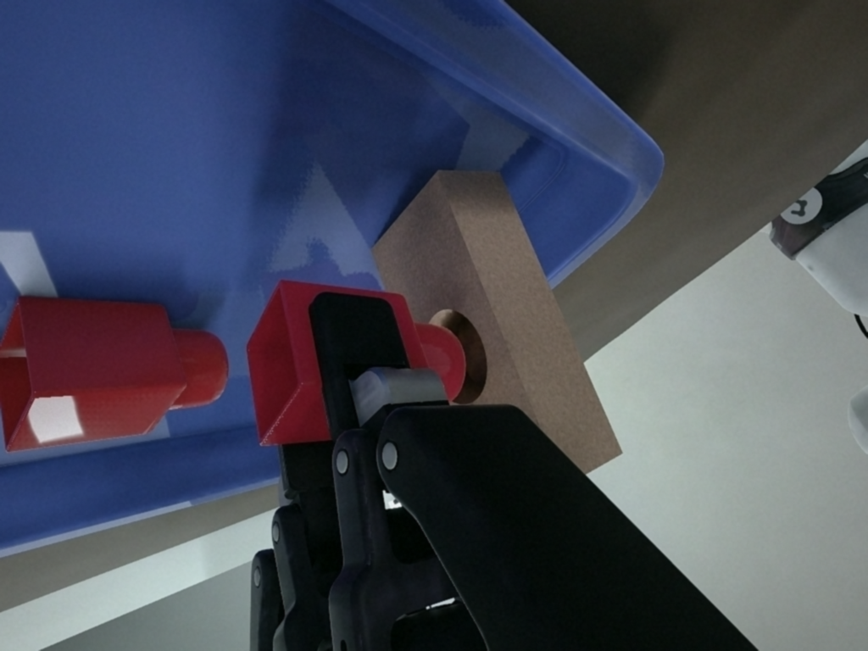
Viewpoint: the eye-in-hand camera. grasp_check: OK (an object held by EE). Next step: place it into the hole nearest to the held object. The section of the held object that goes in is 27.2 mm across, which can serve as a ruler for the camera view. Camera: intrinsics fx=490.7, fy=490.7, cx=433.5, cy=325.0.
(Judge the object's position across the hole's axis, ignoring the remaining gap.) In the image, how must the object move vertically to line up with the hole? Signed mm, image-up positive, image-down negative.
+2.3 mm
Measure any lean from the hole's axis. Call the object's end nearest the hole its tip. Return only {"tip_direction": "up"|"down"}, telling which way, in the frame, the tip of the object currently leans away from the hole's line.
{"tip_direction": "down"}
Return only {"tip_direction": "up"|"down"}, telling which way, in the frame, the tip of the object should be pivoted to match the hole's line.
{"tip_direction": "up"}
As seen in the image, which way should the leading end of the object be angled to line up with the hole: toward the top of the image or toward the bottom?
top
